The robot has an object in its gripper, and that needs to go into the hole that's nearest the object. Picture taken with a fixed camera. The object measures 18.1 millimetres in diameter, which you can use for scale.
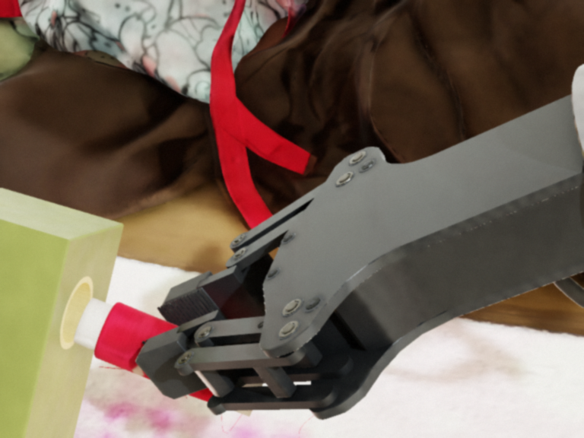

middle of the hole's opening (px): (76, 312)
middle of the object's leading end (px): (83, 320)
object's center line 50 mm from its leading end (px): (237, 382)
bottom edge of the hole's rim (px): (66, 343)
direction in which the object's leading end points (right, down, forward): [-0.93, -0.37, 0.01]
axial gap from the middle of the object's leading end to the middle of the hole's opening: 2.2 mm
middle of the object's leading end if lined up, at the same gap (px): (83, 314)
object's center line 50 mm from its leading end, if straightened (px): (239, 368)
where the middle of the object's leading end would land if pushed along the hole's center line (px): (76, 317)
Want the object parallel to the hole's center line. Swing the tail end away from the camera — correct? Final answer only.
no
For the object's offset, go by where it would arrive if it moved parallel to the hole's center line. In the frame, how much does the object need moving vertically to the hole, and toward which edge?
1.5 mm, toward the top edge
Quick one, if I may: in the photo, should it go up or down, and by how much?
Up, 1.5 mm
